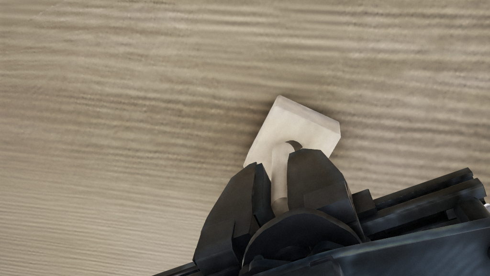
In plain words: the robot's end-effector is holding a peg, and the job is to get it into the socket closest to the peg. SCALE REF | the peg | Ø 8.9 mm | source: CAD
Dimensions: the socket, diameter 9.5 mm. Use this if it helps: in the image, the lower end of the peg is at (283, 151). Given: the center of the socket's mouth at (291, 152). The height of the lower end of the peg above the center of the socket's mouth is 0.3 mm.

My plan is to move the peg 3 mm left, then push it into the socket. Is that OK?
Not yet. That move goes the wrong way. Swing the peg's back end 5 degrees left, pivoting on its leading end. Move the peg 3 mm right. Then push it straight in.
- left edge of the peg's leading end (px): (272, 150)
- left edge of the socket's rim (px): (279, 150)
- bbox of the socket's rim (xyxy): [279, 140, 303, 163]
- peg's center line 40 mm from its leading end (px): (284, 200)
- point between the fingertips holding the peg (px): (286, 183)
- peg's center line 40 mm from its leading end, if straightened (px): (274, 197)
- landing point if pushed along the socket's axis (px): (283, 151)
